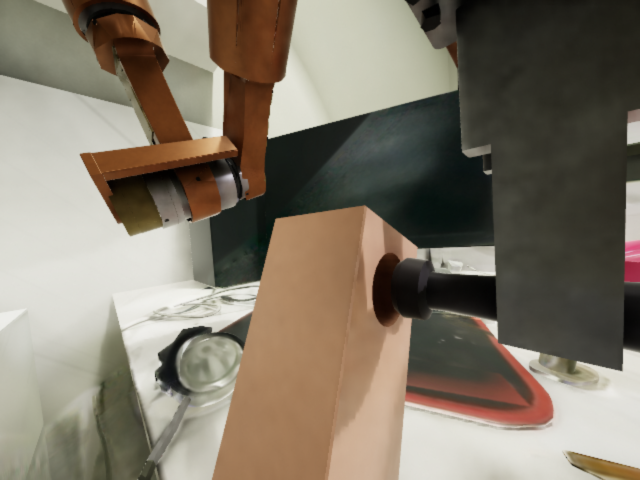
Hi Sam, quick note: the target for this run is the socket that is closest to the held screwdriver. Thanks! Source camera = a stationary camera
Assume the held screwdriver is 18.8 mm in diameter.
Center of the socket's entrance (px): [390, 289]
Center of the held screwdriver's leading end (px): [401, 286]
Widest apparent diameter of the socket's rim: 75 px
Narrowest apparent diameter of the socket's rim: 33 px
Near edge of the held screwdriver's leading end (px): [389, 284]
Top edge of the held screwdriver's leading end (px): [402, 259]
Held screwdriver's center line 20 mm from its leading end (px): [474, 295]
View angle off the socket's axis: 64.9°
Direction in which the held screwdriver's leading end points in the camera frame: [-0.75, 0.01, 0.66]
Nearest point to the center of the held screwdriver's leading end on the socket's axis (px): [398, 289]
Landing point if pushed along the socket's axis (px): [393, 285]
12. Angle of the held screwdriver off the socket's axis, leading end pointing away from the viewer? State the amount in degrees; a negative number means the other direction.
-1.1
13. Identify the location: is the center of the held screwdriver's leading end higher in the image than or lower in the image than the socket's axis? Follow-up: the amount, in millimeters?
Higher, 1.2 mm
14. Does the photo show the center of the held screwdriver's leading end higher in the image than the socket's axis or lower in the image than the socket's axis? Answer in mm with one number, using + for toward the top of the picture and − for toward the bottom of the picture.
1.2
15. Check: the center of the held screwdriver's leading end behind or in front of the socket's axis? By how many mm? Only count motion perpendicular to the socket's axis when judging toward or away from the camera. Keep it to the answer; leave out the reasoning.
Behind, 2.1 mm
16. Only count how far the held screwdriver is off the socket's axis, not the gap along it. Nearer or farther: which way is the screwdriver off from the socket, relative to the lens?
Farther
